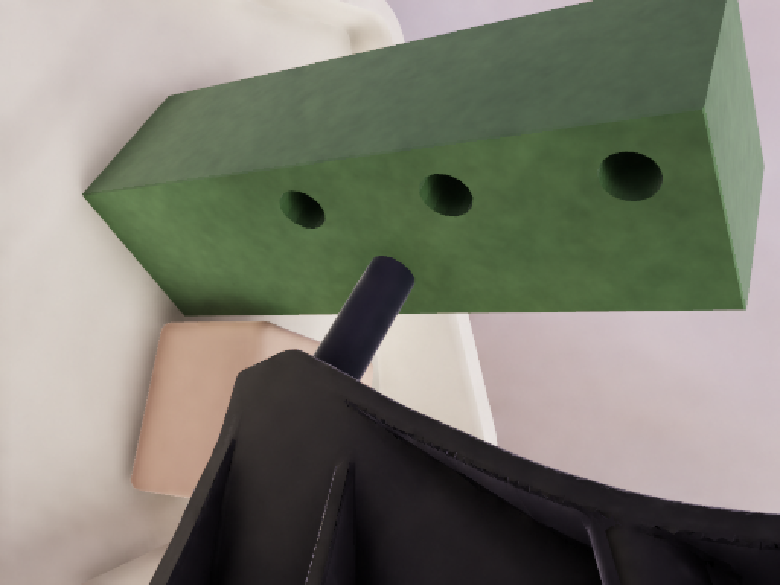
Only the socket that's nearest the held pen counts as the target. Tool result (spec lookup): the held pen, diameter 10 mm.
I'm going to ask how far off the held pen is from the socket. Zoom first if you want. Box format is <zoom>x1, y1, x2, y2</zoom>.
<zoom>200, 180, 530, 510</zoom>
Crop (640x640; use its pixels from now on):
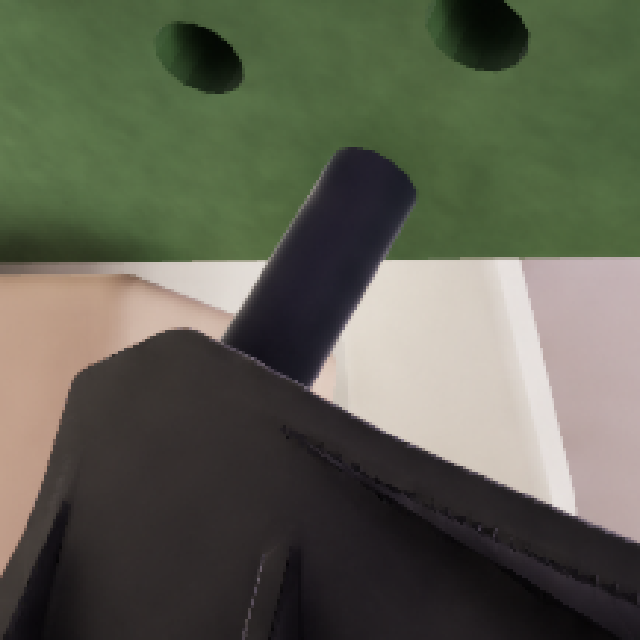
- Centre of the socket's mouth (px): [476, 30]
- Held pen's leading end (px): [373, 180]
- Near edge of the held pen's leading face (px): [384, 156]
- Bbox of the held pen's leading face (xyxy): [331, 147, 416, 212]
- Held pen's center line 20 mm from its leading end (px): [284, 331]
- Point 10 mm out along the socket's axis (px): [445, 95]
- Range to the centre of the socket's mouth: 16.5 cm
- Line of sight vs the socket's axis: 46.3°
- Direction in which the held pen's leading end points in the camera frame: [0.43, -0.75, 0.50]
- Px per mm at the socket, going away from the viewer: 6.6
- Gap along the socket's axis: 17.1 mm
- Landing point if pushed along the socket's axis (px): [428, 69]
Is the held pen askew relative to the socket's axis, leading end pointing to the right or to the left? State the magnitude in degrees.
Right, 3.8°
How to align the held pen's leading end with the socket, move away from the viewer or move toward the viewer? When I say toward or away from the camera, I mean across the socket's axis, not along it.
Toward
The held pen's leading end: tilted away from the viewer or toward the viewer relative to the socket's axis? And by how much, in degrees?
Toward, 5.4°
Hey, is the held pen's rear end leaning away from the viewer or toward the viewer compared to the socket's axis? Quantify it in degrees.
Away, 5.4°
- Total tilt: 6.6°
